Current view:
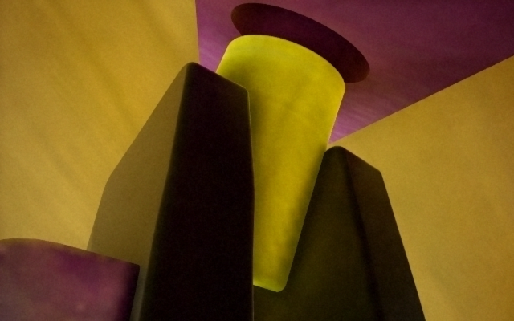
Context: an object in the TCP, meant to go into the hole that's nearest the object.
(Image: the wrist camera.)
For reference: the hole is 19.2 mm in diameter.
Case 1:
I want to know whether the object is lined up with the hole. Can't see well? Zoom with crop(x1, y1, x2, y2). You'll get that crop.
crop(190, 0, 430, 240)
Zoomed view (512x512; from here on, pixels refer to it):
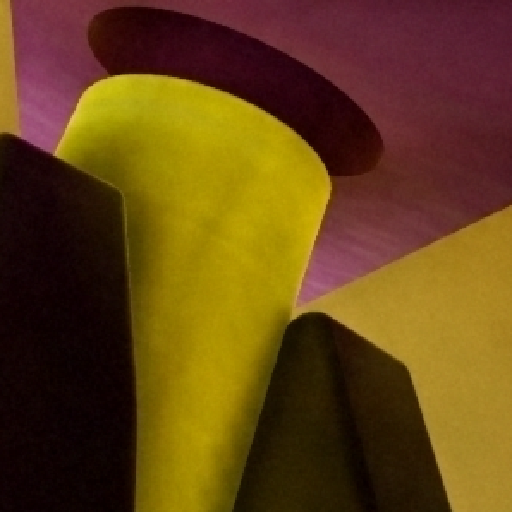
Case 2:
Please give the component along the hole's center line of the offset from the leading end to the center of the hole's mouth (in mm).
3.7 mm
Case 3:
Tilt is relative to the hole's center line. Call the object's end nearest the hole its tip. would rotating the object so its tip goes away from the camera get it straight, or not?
no
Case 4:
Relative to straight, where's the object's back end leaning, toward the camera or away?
It's leaning toward the camera.
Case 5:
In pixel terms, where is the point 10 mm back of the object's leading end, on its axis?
(144, 300)
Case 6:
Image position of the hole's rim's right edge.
(377, 166)
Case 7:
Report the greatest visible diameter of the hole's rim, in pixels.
324 px
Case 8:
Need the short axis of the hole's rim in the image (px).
113 px
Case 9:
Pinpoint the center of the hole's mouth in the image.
(232, 99)
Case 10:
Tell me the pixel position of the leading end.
(203, 152)
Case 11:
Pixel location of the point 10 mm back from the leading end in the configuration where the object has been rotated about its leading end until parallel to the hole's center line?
(134, 302)
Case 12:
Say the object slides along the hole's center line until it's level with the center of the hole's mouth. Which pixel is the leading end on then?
(228, 98)
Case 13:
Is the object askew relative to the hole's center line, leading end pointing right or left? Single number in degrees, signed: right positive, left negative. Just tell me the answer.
-3
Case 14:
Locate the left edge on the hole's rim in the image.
(86, 31)
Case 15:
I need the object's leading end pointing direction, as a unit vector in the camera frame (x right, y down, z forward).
[0.35, -0.90, 0.26]
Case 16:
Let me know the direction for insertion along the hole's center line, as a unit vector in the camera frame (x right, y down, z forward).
[0.41, -0.90, 0.11]
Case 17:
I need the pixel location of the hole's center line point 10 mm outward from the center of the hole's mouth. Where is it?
(164, 247)
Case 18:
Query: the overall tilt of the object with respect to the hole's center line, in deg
9 deg
